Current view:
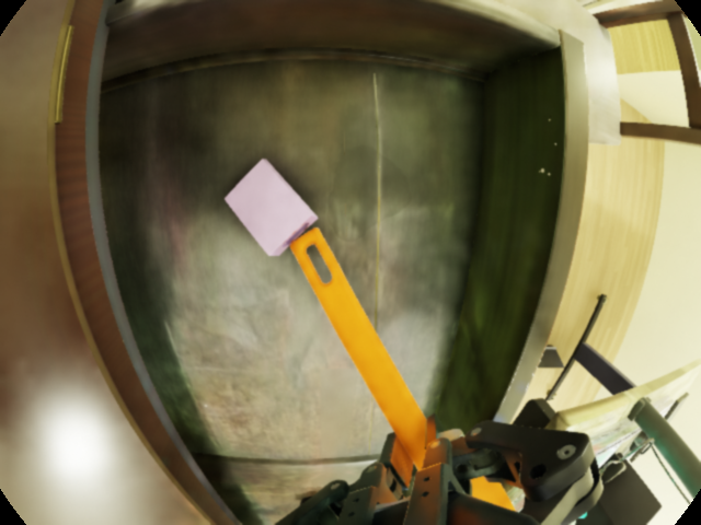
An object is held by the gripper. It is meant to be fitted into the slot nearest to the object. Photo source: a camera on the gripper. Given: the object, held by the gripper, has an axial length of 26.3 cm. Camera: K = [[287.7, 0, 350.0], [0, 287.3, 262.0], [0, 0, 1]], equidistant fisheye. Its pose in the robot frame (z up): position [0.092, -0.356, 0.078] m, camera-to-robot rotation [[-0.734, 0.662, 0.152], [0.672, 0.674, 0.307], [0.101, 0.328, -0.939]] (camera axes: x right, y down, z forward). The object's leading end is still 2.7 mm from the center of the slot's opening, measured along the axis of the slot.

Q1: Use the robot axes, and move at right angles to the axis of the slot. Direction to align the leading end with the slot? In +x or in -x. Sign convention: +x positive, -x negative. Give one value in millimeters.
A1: 3
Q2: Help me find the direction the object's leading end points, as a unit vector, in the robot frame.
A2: [-0.17, -0.83, -0.54]
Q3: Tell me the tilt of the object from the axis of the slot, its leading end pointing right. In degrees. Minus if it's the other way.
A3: 12
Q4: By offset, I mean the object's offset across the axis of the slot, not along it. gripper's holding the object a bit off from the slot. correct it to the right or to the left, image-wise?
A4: to the left
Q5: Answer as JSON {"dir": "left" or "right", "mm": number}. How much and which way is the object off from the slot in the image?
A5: {"dir": "right", "mm": 3}
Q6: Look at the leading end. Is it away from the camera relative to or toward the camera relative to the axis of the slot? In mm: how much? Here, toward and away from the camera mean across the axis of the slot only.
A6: Hard to tell from this view: probably between 1 mm toward and 10 mm away. I'd look again from closer, or from another side.
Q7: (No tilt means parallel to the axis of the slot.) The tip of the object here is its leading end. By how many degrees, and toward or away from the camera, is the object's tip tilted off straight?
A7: 8 degrees, away from the camera.
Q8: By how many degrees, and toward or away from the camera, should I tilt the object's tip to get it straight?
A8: 8 degrees, toward the camera.
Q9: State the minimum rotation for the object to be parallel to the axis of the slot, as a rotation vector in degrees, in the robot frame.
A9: [-11, -4, 9]
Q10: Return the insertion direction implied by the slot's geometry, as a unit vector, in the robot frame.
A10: [0.00, -0.92, -0.38]
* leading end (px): (302, 235)
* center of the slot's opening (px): (295, 235)
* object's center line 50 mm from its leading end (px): (342, 308)
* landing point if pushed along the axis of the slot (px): (300, 232)
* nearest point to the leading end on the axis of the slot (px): (298, 238)
